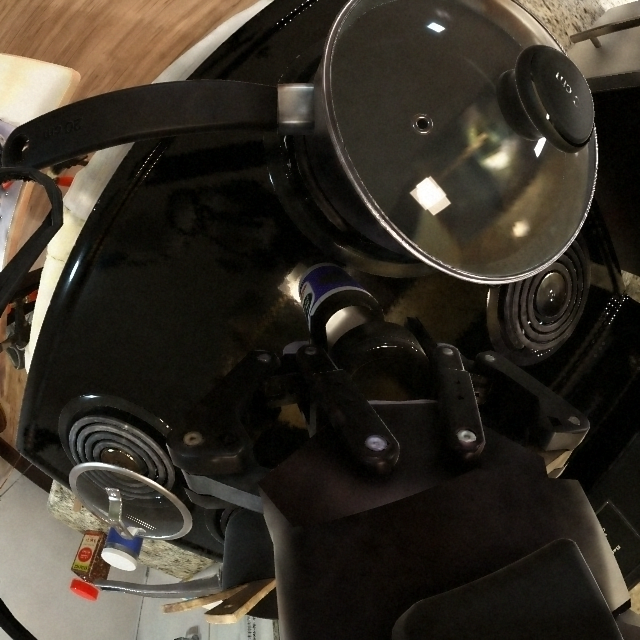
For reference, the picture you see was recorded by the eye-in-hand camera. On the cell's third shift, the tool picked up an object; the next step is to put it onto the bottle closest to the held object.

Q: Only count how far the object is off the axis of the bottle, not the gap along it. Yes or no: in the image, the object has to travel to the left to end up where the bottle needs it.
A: Yes
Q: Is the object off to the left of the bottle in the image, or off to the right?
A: It's off to the right.
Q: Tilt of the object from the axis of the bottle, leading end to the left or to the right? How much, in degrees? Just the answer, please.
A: right, 6°
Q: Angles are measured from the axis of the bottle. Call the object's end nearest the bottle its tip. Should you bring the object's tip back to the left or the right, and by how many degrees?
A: The left, 6°
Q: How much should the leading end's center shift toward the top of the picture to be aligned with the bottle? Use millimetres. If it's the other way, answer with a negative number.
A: -0.1
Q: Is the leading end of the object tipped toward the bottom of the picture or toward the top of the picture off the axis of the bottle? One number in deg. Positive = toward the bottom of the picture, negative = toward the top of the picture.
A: -6
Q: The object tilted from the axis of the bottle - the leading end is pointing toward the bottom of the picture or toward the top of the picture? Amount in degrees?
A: up, 6°
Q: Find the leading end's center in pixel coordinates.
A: (374, 363)
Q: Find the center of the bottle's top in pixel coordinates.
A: (353, 334)
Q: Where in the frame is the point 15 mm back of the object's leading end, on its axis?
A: (381, 384)
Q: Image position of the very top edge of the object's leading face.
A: (379, 320)
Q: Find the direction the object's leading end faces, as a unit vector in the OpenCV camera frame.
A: [-0.04, -0.45, 0.89]
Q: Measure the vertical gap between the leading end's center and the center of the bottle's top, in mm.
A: 34.0 mm
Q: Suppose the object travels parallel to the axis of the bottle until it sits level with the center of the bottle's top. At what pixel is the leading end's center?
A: (356, 334)
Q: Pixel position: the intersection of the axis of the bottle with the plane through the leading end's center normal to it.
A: (371, 364)
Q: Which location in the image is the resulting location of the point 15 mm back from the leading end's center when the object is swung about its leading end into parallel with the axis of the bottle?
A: (385, 380)
